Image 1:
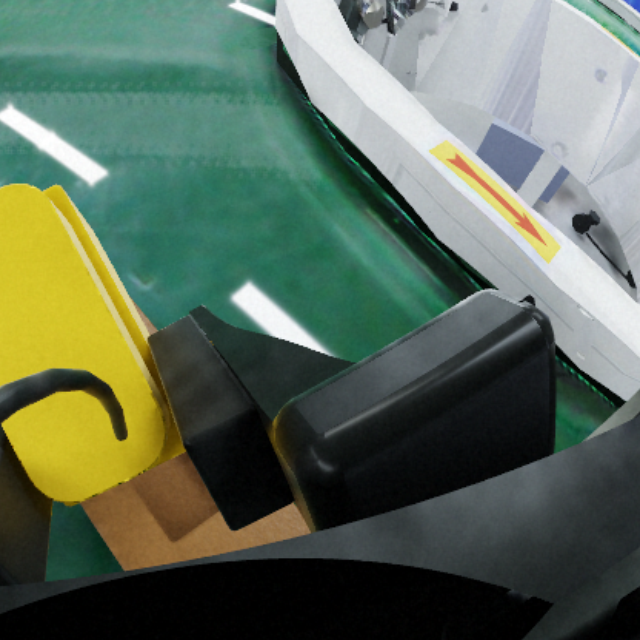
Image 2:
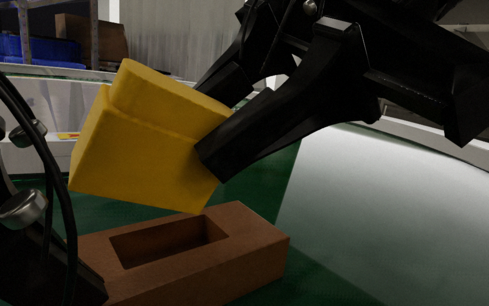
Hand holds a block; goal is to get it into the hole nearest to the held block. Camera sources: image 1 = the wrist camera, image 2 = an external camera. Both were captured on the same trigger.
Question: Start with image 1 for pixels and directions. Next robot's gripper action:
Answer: Swing the block's back end 7° right and 23° to the far side, pivoting on its lower end. Twist it 9° counterclockwise, as seen from its back end. Move the block 13.0 mm right and 18.5 mm to the near side. Then guide it straight in.
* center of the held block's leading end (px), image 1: (94, 349)
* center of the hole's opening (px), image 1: (157, 440)
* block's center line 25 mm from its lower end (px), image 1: (74, 345)
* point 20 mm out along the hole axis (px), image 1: (155, 422)
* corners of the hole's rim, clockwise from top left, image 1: (69, 394), (142, 347), (250, 487), (172, 544)
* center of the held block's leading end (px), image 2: (138, 185)
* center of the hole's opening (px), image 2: (171, 237)
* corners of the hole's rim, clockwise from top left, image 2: (108, 237), (204, 214), (230, 237), (124, 270)
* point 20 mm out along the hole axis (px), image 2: (173, 207)
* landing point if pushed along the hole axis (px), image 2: (137, 252)
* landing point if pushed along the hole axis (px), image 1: (110, 398)
